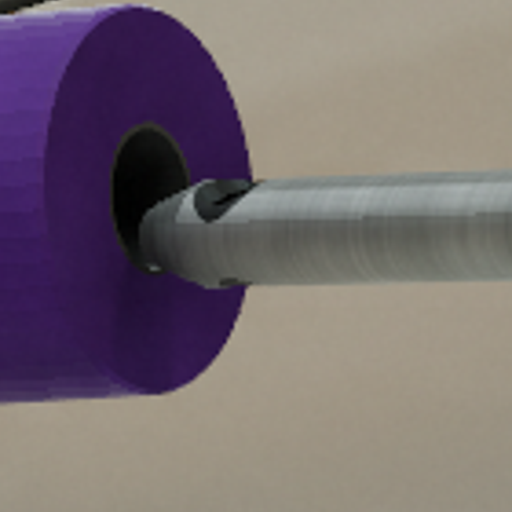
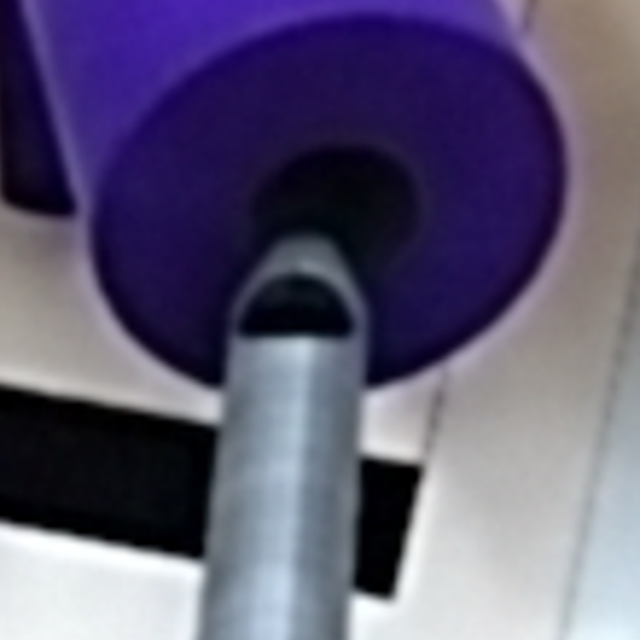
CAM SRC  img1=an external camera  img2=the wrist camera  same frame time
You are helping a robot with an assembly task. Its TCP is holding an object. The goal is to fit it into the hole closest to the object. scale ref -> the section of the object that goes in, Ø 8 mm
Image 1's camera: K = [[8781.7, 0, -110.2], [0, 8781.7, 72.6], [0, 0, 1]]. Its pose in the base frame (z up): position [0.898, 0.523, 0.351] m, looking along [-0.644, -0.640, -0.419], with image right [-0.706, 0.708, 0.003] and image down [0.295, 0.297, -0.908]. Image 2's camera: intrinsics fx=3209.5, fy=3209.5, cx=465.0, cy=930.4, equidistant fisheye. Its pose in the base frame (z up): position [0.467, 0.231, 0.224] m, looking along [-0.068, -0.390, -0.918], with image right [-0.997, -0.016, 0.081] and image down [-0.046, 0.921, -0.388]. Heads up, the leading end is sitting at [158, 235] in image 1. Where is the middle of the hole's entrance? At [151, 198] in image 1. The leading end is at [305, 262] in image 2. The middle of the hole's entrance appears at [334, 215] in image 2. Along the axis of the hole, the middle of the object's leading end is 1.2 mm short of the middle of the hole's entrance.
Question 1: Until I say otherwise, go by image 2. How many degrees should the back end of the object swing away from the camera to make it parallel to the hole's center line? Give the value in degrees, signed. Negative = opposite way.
7
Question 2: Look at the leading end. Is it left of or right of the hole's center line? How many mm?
left, 2.5 mm
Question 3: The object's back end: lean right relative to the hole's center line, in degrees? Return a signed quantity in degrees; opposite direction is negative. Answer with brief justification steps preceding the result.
Leading end at [305, 262]
30 mm back along its center line: [277, 584]
If it were straight, that would be at [423, 599]
The difference has a component of 131.6 px left
At about 18.94 px/mm, that's 131.6 / 18.94 = 6.9 mm
Its back end leans asin(6.9 / 30) = 13° that way, so its leading end points right
Answer: -13
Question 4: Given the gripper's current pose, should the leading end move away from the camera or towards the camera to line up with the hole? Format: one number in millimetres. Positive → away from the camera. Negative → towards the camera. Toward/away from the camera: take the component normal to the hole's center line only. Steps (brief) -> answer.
Image 2: leading end at [305, 262], hole at [334, 215]
Image 1: leading end at [158, 235], hole at [151, 198]
Let g be the gap along the axis, d the offset away from image 2's camera, and s the offset to the right in image 2
s ≈ -2.5 mm
In image 2 it looks 2.0 mm out along the axis: 0.62 g + 0.78 d + 0.01 s = 2.0
In image 1 it looks 2.8 mm across the axis (down is positive): 0.83 d - 0.55 s = 2.8
Solving: g = 1.1 mm, d = 1.7 mm
Answer: -1.7
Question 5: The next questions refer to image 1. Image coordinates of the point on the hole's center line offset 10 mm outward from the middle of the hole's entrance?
[263, 190]
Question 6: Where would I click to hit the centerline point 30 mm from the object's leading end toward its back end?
[437, 227]
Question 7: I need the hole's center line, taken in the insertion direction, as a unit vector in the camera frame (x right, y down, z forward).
[-0.82, 0.07, 0.57]
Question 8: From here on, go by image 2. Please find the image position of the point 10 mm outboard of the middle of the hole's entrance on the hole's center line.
[371, 317]
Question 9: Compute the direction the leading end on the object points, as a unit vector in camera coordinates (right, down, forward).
[0.01, -0.72, 0.69]
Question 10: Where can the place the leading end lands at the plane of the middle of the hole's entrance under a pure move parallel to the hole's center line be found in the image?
[301, 250]
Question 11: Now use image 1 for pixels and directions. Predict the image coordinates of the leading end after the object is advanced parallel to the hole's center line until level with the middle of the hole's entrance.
[145, 236]
